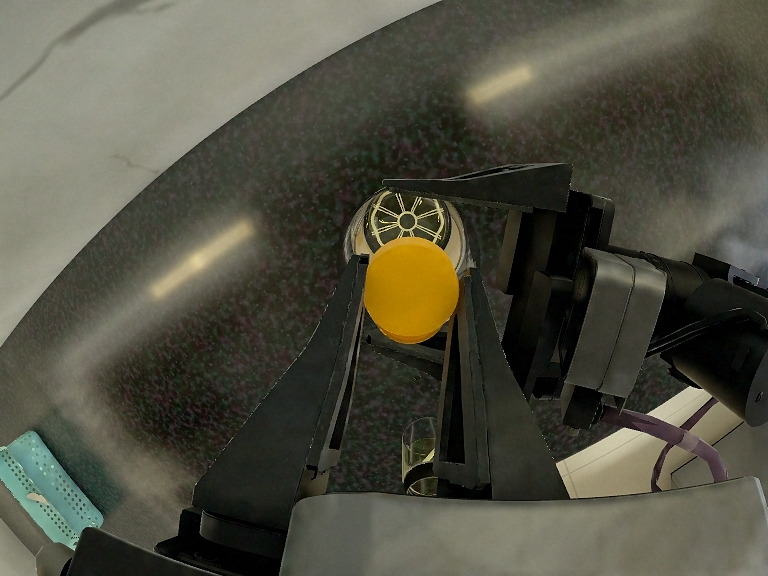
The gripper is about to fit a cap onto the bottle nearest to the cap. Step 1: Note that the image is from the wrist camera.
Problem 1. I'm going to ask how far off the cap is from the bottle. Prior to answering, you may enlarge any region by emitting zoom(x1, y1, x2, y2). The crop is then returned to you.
zoom(300, 160, 560, 420)
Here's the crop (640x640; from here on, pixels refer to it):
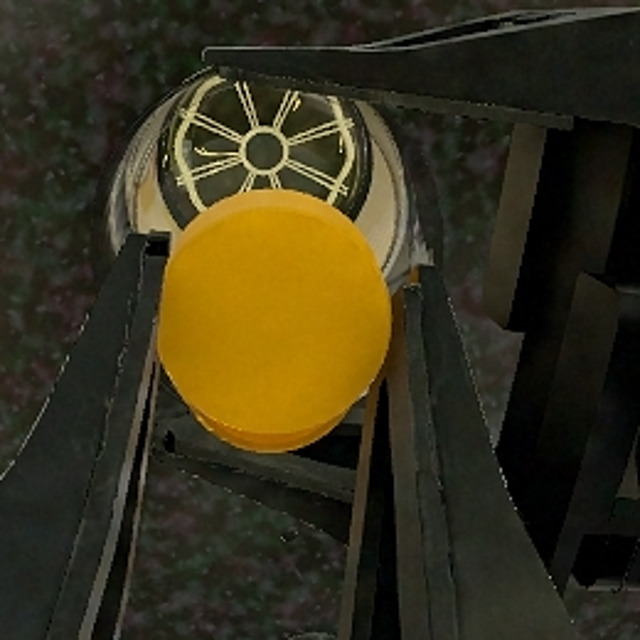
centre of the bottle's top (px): [270, 370]
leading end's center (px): [271, 298]
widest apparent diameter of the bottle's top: 184 px
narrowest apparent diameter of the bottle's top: 173 px
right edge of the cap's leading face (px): [382, 293]
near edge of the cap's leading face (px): [266, 188]
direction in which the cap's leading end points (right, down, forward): [0.05, -0.28, 0.96]
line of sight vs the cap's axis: 15.2 degrees
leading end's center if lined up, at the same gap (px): [270, 375]
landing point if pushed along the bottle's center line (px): [271, 294]
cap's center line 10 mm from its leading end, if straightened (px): [272, 319]
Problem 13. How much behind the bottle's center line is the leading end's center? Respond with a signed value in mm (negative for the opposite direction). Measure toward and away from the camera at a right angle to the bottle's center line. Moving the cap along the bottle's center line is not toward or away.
-10.7
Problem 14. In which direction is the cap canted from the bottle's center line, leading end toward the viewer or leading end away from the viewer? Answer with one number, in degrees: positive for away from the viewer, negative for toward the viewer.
-0.5
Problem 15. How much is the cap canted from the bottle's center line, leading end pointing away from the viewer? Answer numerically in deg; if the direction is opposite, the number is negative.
-0.5
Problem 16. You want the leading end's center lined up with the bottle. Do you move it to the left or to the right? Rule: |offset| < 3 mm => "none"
none
